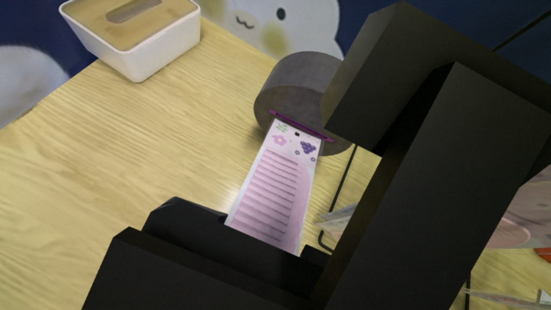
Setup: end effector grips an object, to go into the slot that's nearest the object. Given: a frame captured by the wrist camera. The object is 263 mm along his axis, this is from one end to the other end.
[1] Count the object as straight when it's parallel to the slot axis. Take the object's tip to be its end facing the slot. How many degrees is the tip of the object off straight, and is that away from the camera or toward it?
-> 19°, away from the camera

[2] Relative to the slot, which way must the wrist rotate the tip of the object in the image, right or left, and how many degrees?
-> Right, 3 degrees

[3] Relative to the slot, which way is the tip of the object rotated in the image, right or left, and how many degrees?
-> Left, 3 degrees
